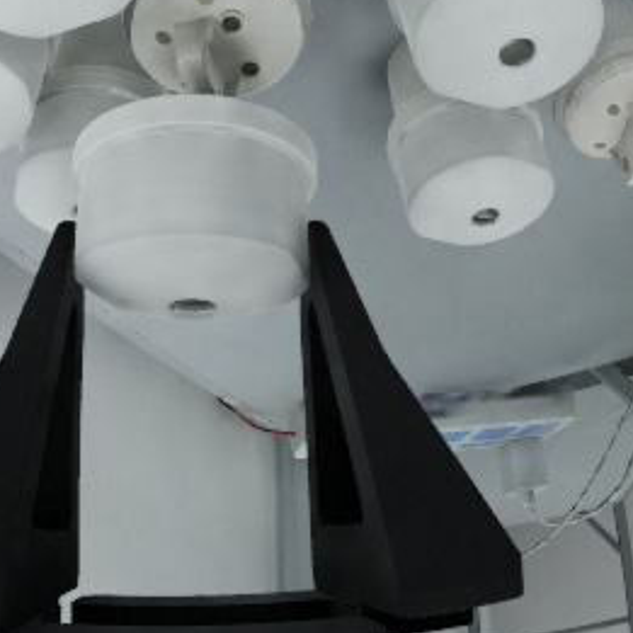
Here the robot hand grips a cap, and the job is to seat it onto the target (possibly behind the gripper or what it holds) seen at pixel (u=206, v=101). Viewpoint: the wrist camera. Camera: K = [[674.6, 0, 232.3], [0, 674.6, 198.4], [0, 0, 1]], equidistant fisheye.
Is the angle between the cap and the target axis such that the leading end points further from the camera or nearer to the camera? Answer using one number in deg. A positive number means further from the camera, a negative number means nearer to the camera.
-9

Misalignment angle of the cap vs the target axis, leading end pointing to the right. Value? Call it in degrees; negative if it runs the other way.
-1

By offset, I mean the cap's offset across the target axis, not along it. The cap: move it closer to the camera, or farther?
Farther

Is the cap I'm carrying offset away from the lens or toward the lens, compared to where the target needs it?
It's offset toward the lens.

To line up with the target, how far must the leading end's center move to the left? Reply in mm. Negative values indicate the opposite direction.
-2.1

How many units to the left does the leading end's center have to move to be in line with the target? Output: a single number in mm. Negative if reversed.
-2.1
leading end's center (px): [194, 163]
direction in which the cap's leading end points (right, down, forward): [-0.01, -0.89, 0.45]
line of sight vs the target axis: 46 deg
